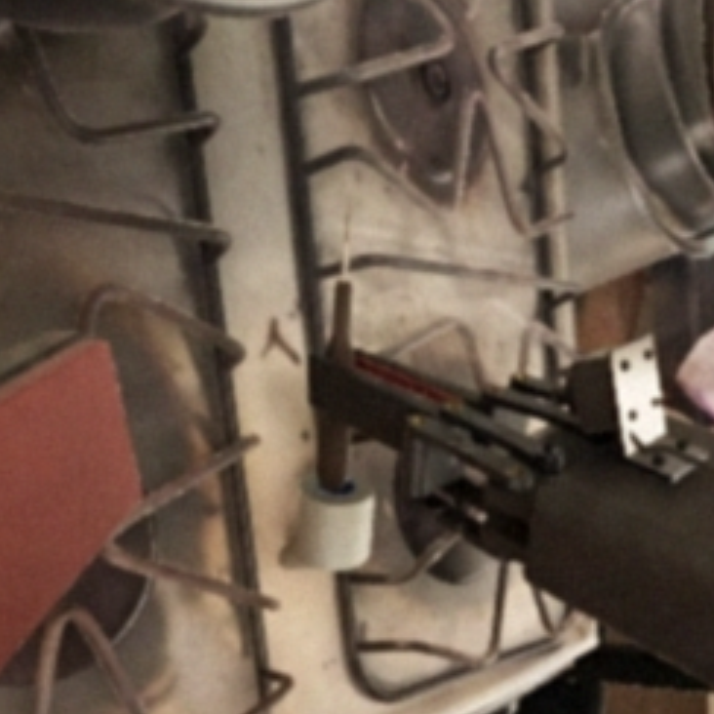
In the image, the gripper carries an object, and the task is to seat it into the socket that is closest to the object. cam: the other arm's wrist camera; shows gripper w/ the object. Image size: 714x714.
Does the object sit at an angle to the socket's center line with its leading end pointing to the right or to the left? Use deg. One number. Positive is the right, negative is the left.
-0.6
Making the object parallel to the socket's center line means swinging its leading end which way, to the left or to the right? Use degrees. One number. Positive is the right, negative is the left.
0.6
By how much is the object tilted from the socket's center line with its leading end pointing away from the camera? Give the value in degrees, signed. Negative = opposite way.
0.4
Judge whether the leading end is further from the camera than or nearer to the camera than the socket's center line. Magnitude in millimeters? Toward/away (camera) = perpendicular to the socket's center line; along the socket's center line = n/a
Hard to tell from this view: probably between 2.0 mm nearer and 10.0 mm further. A closer look or another angle would help.
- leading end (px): (331, 485)
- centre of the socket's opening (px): (336, 486)
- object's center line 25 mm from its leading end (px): (334, 437)
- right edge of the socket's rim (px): (354, 487)
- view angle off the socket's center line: 60.0 degrees
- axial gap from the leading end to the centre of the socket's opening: 0.3 mm
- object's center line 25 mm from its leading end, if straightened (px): (333, 437)
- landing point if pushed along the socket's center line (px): (331, 486)
